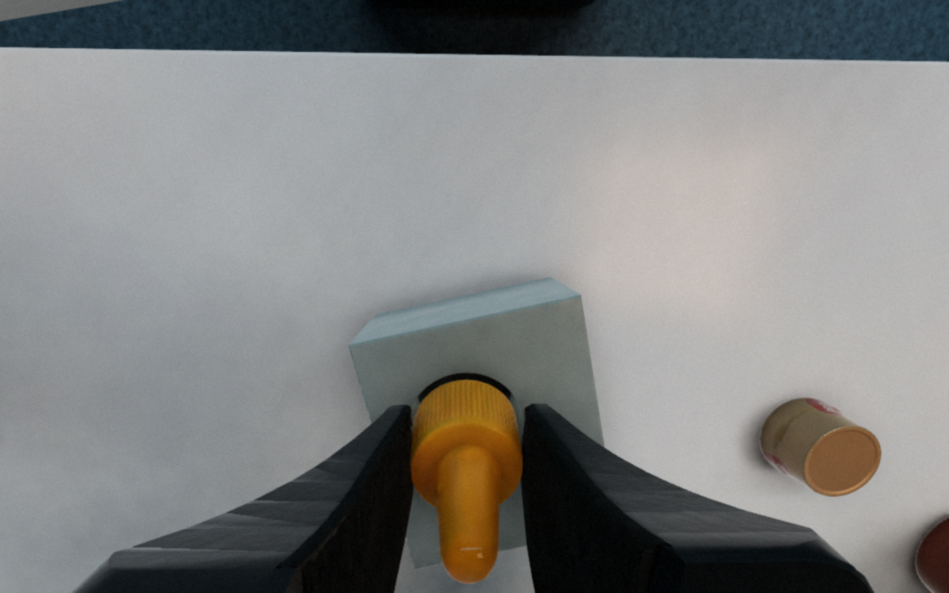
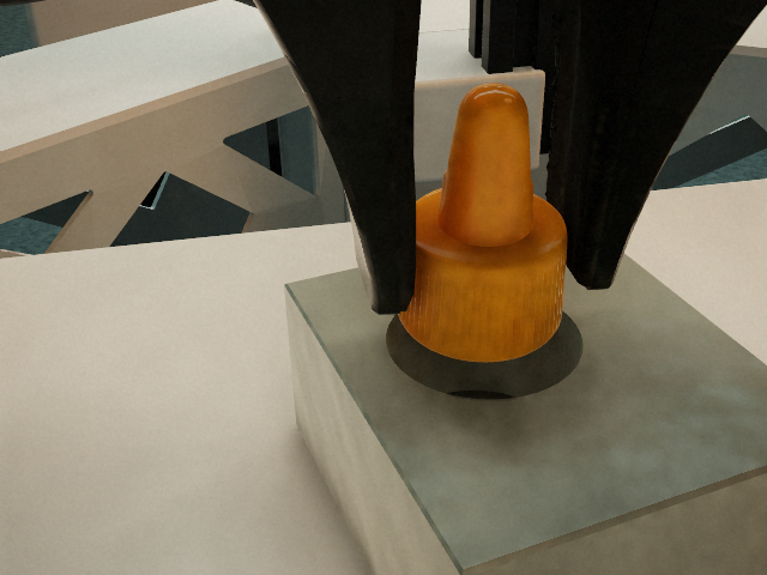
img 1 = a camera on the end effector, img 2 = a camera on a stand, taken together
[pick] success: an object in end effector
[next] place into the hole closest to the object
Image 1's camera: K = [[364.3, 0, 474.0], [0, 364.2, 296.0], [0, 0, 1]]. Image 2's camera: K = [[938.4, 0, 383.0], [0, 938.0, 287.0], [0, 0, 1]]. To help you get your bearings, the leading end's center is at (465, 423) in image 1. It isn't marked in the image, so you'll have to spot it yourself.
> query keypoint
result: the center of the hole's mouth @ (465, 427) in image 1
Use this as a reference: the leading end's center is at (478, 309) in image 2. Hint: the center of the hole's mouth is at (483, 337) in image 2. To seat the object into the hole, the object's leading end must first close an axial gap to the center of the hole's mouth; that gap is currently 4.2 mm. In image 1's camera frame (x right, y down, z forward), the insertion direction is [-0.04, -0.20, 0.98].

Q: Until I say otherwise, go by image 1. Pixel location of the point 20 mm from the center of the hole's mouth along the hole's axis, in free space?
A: (467, 467)
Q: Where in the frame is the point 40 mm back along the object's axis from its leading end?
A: (468, 544)
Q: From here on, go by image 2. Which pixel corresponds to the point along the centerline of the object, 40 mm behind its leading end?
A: (492, 121)
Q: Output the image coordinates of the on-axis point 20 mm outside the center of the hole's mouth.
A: (487, 246)
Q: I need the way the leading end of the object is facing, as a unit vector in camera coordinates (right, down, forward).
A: [0.00, 0.80, 0.60]
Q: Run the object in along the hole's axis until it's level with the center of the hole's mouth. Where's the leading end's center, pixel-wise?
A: (477, 327)
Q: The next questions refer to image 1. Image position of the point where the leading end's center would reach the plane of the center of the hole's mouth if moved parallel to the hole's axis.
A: (465, 416)
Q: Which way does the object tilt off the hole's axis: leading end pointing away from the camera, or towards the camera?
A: towards
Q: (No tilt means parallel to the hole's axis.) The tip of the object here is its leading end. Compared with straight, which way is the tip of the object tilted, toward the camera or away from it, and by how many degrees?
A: Toward the camera, 5°
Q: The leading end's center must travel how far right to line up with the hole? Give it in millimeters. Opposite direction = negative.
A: 0.1
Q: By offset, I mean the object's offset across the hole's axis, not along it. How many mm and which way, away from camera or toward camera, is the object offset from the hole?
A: 3.6 mm toward the camera.
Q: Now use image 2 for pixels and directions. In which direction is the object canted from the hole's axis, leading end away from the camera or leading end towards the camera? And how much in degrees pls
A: away, 5°
